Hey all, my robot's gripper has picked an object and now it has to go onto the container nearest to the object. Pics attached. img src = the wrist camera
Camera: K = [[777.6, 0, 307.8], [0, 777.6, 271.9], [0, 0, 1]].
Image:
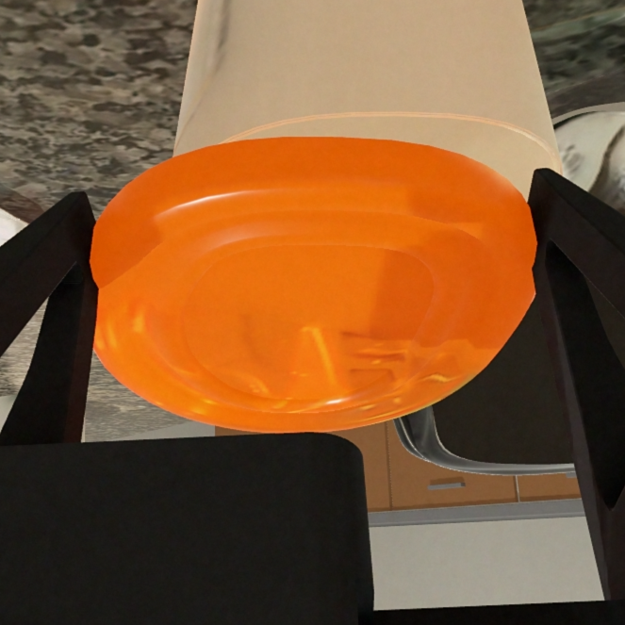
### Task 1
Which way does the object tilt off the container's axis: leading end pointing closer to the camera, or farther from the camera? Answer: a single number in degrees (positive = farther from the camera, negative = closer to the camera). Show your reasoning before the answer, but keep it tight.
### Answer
Leading end at (300, 310)
10 mm back along its center line: (301, 347)
If it were straight, that would be at (301, 350)
The difference has a component of 1.8 px closer to the camera
At about 1.0 px/mm, that's 1.8 / 1.0 = 1.8 mm
Its back end leans asin(1.8 / 10) = 10° that way, so its leading end points farther from the camera
Final answer: 10
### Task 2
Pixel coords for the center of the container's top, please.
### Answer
(349, 238)
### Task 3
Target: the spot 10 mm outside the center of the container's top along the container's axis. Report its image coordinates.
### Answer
(351, 275)
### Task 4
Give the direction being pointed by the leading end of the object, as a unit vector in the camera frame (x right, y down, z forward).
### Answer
[-0.03, -0.87, 0.50]
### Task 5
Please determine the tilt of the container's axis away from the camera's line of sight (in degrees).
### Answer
68
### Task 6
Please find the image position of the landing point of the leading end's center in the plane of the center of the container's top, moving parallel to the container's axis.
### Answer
(298, 241)
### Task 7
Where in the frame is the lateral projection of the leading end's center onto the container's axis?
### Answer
(352, 306)
